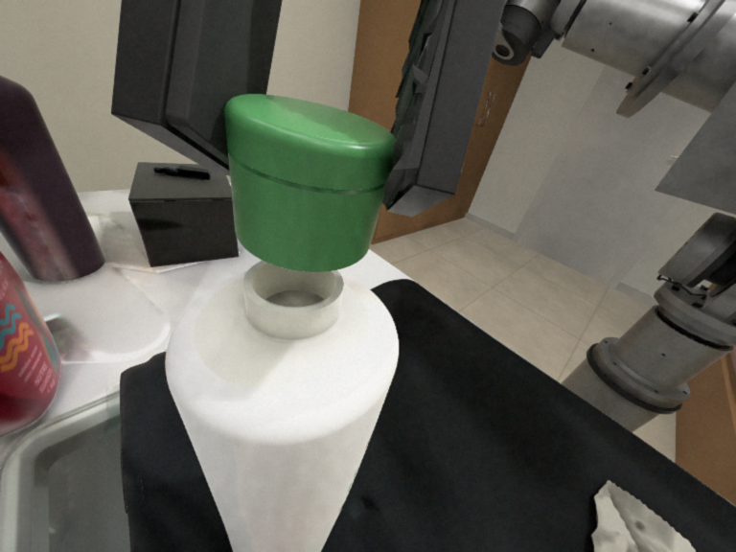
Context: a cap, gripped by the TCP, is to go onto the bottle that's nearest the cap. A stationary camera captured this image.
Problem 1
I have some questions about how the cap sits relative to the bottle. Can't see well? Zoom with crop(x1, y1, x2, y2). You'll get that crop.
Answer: crop(170, 150, 490, 470)
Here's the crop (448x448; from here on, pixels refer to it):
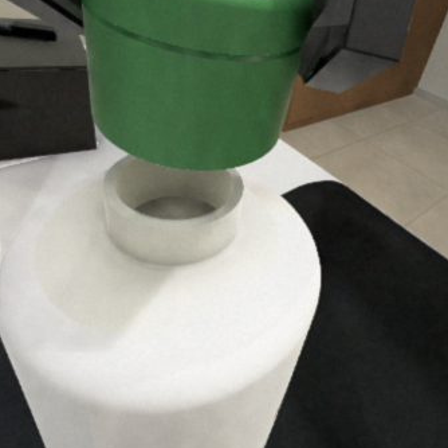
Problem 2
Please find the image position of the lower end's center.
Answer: (192, 113)
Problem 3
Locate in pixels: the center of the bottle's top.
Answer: (176, 181)
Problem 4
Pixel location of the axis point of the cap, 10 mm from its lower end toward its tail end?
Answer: (197, 60)
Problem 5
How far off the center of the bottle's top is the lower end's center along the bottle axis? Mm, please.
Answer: 14.2 mm
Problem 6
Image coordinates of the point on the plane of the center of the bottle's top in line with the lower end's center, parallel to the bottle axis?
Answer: (188, 178)
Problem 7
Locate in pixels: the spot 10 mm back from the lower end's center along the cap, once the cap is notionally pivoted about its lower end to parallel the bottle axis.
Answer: (194, 58)
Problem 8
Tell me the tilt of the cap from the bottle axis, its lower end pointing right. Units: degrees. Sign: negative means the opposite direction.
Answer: -2
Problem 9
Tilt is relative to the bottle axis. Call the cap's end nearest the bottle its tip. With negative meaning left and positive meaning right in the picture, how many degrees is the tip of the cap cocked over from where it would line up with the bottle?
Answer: -2°
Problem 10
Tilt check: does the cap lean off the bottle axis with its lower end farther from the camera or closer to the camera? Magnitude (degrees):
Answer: 4° farther
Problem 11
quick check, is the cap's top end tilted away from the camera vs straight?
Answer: no
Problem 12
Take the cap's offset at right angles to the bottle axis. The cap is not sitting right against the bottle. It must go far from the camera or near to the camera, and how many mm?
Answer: Near to the camera, by 1.1 mm.
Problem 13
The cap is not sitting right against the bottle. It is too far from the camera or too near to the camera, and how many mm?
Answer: Too far from the camera, by 1.1 mm.
